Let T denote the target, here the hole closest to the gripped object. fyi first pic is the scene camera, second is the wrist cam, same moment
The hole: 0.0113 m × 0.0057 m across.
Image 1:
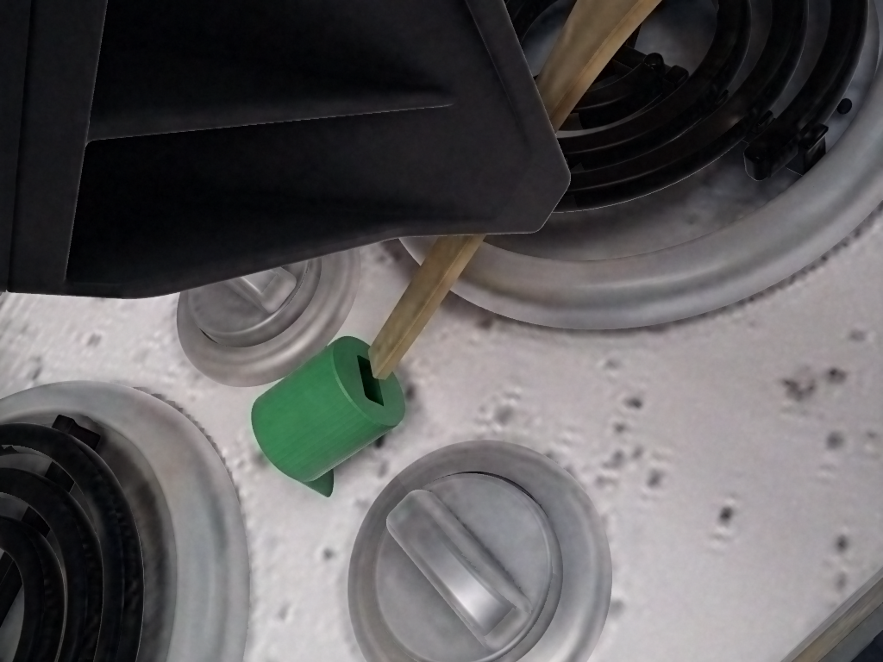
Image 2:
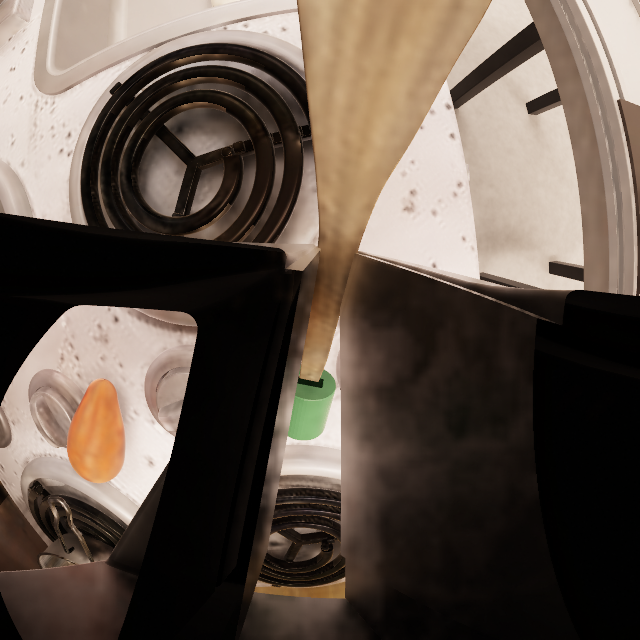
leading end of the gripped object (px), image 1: [376, 364]
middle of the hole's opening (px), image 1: [370, 380]
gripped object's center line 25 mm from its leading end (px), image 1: [431, 280]
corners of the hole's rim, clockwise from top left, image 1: [356, 353], [374, 363], [384, 406], [365, 397]
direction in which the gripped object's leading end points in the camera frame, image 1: [-0.45, 0.64, 0.62]
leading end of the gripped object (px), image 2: [309, 376]
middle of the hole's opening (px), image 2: [309, 380]
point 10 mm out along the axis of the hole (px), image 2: [313, 361]
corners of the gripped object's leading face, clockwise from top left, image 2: [300, 371], [320, 375], [318, 382], [299, 378]
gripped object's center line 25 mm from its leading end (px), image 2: [317, 341]
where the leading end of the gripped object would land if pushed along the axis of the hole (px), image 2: [307, 385]
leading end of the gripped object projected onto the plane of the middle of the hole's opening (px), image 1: [361, 374]

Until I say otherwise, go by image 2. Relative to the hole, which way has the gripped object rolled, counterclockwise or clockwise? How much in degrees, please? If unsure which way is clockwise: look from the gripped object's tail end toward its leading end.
1° clockwise

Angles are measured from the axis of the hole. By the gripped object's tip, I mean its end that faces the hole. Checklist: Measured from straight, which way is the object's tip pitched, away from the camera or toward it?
The tip is pitched 23° away from the camera.

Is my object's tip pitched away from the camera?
Yes.

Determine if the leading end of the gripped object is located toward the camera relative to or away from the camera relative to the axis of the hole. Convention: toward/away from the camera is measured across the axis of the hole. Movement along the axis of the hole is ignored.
toward

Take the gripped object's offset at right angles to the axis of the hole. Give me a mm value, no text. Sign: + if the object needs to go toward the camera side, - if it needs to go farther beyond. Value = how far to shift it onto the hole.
-2.6

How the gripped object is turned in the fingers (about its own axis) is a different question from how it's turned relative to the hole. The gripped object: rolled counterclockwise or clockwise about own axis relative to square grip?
clockwise

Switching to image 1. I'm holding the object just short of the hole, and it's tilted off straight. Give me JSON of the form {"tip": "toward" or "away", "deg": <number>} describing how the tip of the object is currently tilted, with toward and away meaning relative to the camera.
{"tip": "away", "deg": 17}

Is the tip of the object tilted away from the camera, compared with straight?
Yes
